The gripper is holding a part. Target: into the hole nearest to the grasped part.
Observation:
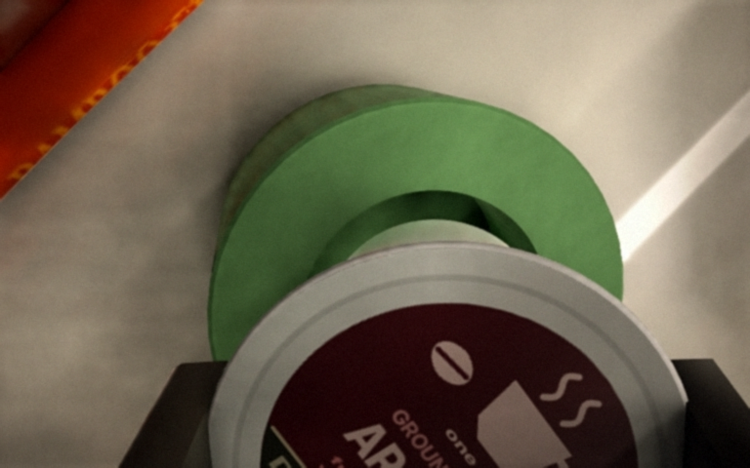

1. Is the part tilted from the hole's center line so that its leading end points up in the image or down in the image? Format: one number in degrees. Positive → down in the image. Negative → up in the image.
+1
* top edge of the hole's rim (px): (429, 190)

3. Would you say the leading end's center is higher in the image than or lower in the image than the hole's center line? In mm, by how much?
lower, 0.1 mm

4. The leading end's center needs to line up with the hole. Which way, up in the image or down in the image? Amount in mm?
up, 0.1 mm
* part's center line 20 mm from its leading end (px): (438, 377)
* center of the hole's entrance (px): (427, 314)
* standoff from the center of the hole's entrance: 3.8 mm

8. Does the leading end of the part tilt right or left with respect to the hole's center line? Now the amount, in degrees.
right, 13 deg

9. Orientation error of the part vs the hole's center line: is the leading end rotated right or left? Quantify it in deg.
right, 13 deg
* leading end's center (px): (433, 323)
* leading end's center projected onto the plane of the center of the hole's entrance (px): (427, 315)
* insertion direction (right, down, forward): [-0.18, -0.26, 0.95]
